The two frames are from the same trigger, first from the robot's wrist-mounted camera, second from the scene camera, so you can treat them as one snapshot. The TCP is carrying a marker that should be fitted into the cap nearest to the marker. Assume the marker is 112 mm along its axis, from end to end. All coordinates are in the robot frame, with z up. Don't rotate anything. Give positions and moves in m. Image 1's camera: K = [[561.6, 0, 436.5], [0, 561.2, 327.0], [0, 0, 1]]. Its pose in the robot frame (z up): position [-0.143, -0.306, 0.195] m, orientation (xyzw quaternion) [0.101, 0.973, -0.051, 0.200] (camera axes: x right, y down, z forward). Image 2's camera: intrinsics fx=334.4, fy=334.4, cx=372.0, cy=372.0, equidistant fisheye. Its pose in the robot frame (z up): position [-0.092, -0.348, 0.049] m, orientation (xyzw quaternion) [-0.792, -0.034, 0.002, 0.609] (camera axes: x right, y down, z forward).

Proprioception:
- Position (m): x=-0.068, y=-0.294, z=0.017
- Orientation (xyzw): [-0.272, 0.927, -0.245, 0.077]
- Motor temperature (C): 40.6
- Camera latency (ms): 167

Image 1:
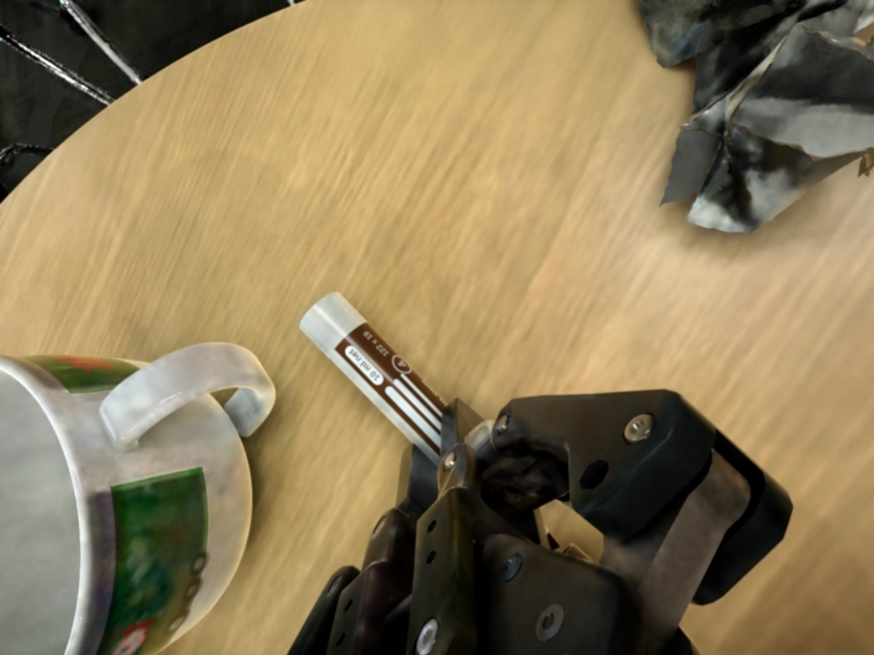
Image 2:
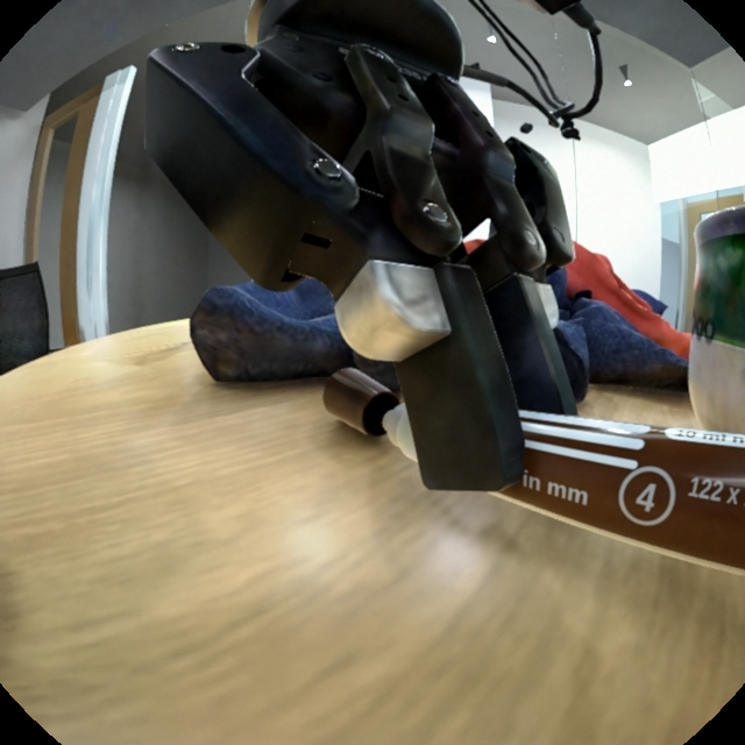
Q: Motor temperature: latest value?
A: 40.6 C
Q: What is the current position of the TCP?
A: x=-0.068, y=-0.294, z=0.017
